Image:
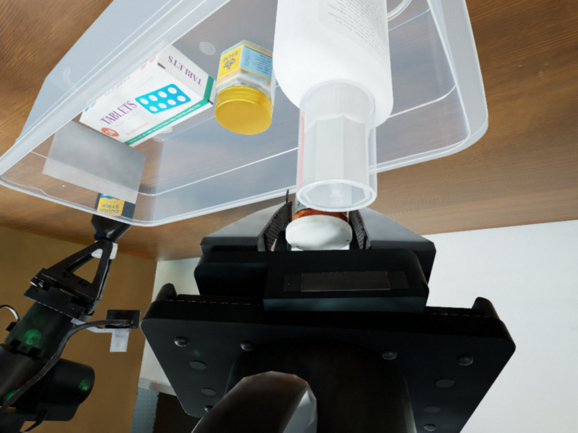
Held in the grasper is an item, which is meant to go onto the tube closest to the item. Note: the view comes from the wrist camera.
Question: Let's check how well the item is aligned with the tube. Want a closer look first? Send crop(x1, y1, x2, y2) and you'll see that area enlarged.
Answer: crop(270, 180, 380, 290)
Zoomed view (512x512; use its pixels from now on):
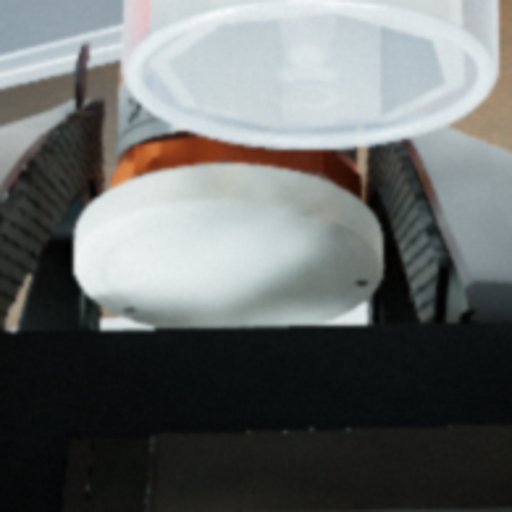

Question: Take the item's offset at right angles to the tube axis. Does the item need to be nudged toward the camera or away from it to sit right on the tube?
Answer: Away from it

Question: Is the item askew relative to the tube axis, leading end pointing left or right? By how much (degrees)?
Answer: left, 1 deg

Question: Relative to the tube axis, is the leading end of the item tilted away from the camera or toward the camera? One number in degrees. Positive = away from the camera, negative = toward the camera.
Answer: 10
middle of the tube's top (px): [234, 203]
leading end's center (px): [227, 237]
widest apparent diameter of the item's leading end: 306 px
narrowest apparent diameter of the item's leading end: 140 px
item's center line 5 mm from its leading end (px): [227, 277]
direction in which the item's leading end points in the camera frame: [0.05, -0.87, 0.49]
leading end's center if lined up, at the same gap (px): [233, 243]
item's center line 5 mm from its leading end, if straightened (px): [226, 280]
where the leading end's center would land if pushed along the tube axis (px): [228, 196]
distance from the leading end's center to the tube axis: 2 mm
